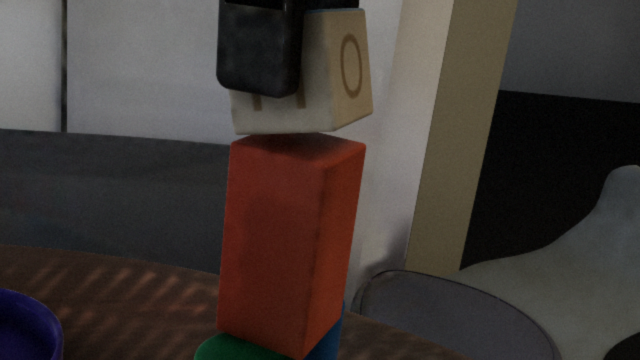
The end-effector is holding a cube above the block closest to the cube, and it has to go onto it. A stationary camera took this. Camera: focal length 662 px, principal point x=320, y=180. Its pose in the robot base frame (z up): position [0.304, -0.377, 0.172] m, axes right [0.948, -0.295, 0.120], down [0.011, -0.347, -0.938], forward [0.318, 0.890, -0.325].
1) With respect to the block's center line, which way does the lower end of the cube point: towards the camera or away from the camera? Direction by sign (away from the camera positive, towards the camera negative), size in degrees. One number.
-6.5
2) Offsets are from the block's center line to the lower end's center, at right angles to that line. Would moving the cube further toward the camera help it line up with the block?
Yes
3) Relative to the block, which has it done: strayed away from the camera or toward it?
away
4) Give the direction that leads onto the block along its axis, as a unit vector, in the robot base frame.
[0.00, 0.00, -1.00]
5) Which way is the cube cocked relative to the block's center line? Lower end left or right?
Right
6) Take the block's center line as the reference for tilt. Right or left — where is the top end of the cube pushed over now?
It is pushed over to the left.
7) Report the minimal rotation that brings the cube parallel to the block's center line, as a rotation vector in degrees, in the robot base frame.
[10, 10, 0]
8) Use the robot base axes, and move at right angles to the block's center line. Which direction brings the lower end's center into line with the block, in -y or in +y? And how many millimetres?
1.2 mm -y
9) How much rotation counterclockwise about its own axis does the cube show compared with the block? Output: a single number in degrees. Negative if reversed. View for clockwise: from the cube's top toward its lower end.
1.2
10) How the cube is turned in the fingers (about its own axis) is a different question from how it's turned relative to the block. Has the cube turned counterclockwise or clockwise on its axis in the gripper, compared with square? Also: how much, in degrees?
1.7° counterclockwise
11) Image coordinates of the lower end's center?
x=306, y=124
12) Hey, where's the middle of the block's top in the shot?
x=301, y=142
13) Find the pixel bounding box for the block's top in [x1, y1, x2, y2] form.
[228, 122, 368, 166]
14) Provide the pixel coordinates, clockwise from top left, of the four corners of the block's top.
x=228, y=140, x=279, y=122, x=368, y=143, x=327, y=166
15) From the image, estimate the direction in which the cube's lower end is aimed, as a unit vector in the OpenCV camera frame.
[0.10, 0.97, 0.22]
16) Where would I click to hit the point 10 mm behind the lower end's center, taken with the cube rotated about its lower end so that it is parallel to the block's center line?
x=310, y=90
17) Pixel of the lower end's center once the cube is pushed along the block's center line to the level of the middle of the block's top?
x=304, y=140
